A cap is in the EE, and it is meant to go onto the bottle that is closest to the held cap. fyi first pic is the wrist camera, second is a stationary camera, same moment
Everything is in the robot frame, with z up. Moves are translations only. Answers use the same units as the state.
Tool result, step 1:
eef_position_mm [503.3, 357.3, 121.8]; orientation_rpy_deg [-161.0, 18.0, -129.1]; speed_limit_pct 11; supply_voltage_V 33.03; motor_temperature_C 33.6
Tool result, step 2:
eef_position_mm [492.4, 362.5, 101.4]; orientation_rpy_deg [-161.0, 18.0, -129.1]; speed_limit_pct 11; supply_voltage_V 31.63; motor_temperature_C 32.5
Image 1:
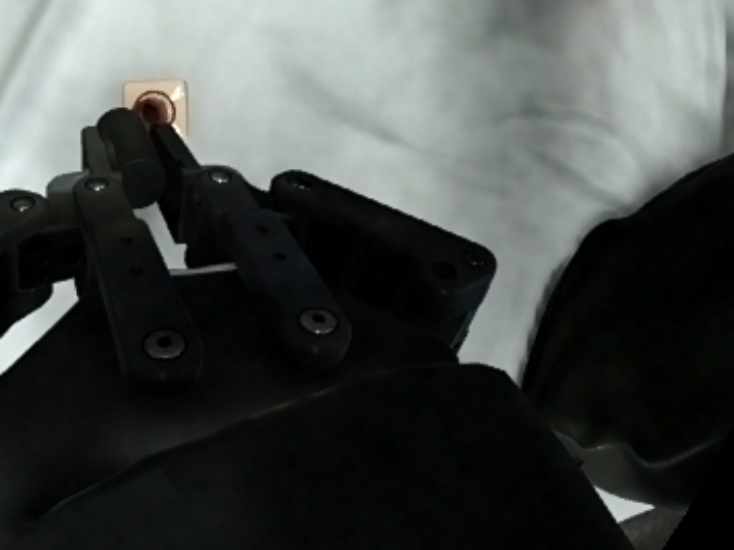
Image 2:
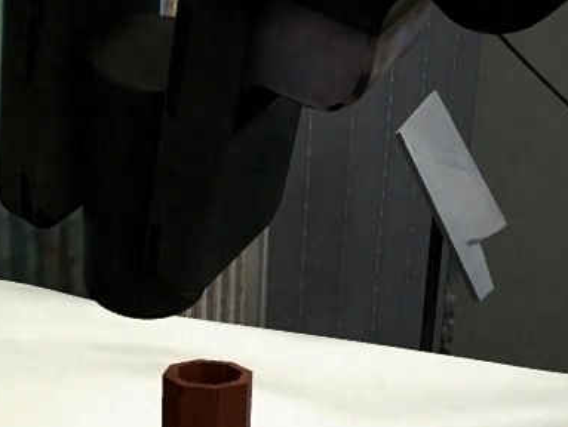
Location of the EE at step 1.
[503.3, 357.3, 121.8]

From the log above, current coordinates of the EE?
[492.4, 362.5, 101.4]
